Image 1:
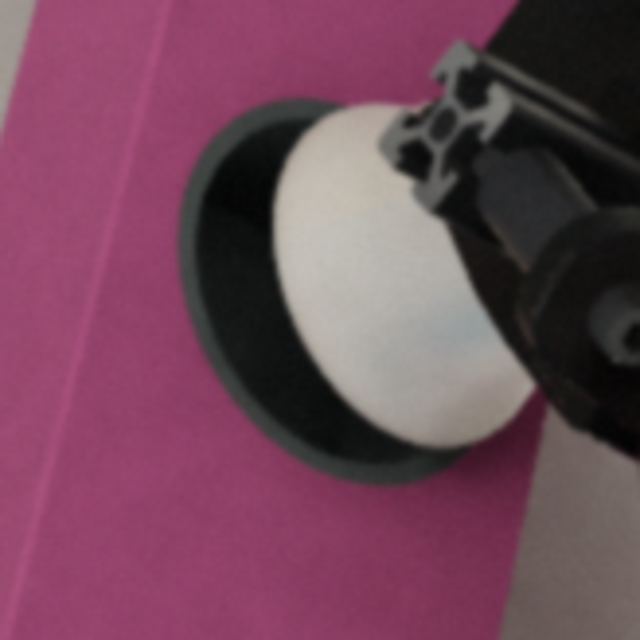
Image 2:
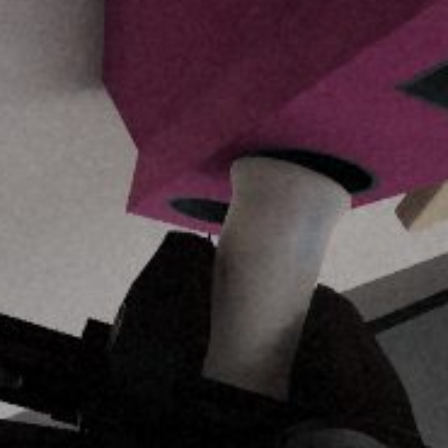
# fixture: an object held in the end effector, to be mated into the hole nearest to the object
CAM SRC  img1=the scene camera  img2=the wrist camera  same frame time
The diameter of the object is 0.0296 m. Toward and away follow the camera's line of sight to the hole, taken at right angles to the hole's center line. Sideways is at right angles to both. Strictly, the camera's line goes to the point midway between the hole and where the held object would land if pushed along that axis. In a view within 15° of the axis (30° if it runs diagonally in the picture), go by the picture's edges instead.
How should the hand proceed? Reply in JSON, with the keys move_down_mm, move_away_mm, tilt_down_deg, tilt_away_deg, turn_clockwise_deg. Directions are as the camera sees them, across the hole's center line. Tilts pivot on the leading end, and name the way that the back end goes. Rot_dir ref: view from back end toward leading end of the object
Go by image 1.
{"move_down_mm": -1.3, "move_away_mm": -3.3, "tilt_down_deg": -3, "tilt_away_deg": -7, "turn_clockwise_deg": 0}
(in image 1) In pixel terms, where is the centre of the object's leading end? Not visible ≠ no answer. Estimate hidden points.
(398, 279)
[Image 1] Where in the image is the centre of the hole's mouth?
(344, 290)
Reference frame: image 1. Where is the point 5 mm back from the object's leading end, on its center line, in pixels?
(441, 260)
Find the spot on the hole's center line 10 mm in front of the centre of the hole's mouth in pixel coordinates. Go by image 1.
(418, 251)
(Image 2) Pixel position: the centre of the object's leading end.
(292, 182)
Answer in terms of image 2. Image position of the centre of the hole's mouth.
(309, 173)
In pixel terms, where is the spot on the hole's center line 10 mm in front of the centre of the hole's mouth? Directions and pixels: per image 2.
(302, 213)
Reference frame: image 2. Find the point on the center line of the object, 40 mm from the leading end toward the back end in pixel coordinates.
(240, 344)
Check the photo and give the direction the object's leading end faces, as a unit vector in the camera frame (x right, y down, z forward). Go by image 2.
[0.29, -0.94, 0.19]
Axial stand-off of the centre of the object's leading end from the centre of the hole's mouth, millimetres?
2.8 mm
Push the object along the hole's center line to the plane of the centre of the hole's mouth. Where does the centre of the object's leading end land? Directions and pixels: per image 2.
(294, 171)
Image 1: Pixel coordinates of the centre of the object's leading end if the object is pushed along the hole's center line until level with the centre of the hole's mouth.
(377, 290)
